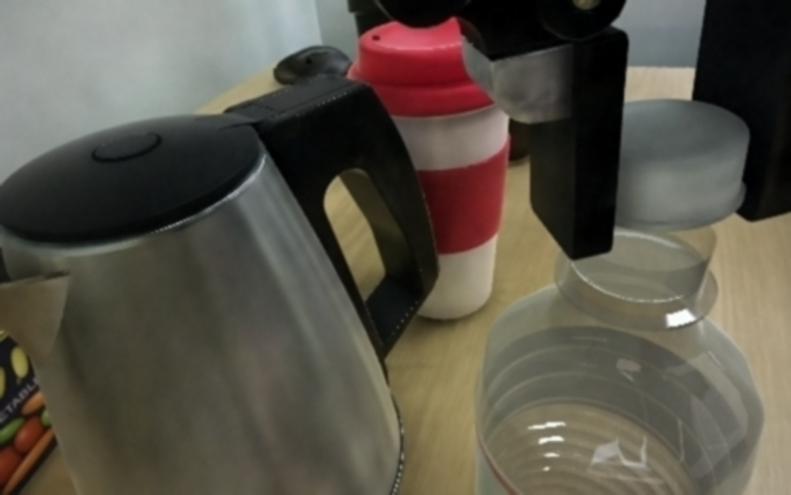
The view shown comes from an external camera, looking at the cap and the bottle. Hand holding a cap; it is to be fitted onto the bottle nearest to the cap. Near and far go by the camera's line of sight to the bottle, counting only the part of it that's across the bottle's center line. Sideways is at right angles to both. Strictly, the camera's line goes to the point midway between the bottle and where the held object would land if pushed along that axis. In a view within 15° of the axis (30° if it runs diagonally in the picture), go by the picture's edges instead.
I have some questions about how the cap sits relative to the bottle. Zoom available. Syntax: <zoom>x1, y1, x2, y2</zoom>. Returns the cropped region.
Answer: <zoom>521, 100, 791, 370</zoom>
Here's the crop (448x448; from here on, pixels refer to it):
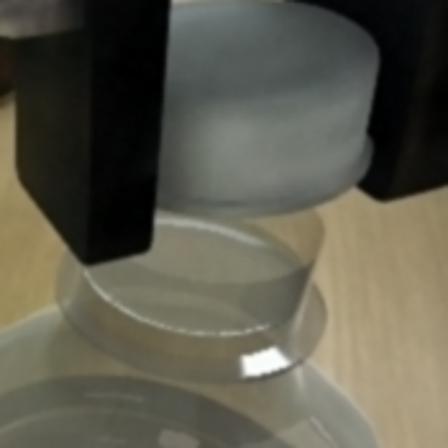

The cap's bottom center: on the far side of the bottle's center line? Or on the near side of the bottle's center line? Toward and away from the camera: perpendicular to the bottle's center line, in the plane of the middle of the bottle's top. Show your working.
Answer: Bottom at (215, 145), bottle at (190, 265)
Gap along the axis ≈ 15.1 mm
Pushed straight on, it lands at (191, 254)
Its miss has a component of 10.8 px to the far side
Scale that way ≈ 4.84 px/mm
Offset = 10.8 / 4.84 = 2.2 mm
Answer: Far side

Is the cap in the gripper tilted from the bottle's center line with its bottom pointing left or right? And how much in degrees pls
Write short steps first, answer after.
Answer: Bottom at (215, 145)
10 mm back along its center line: (225, 62)
If it were straight, that would be at (233, 62)
The difference has a component of 8.0 px left
At about 10.48 px/mm, that's 8.0 / 10.48 = 0.8 mm
Its back end leans asin(0.8 / 10) = 5° that way, so its bottom points right
Answer: Right, 5°

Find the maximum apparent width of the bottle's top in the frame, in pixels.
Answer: 232 px

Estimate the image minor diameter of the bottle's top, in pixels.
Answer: 125 px

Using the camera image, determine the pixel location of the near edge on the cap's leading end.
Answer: (199, 218)

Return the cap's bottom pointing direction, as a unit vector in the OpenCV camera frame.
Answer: [0.17, 0.81, 0.56]

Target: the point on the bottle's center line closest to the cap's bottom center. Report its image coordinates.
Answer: (214, 155)
